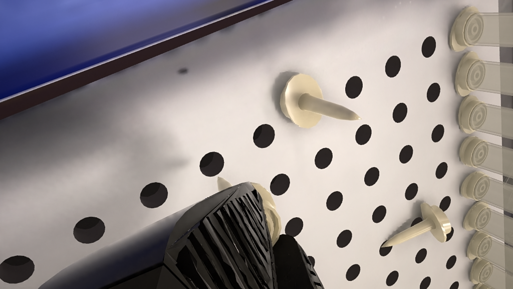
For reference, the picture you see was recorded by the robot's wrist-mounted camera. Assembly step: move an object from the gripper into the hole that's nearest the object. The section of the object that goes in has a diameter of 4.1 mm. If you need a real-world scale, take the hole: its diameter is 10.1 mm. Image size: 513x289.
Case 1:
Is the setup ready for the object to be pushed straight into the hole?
No. Swing the object's tail end 9° right, pivoting on its leading end. Move the object 3.6 mm right. Then slide it straight in.
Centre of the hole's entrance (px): (212, 164)
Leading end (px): (217, 176)
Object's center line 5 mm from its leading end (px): (221, 182)
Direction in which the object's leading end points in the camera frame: [-0.32, -0.31, 0.90]
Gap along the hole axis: 14.6 mm
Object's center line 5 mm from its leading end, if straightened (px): (223, 181)
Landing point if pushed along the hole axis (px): (203, 163)
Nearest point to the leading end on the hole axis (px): (227, 177)
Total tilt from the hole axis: 9°
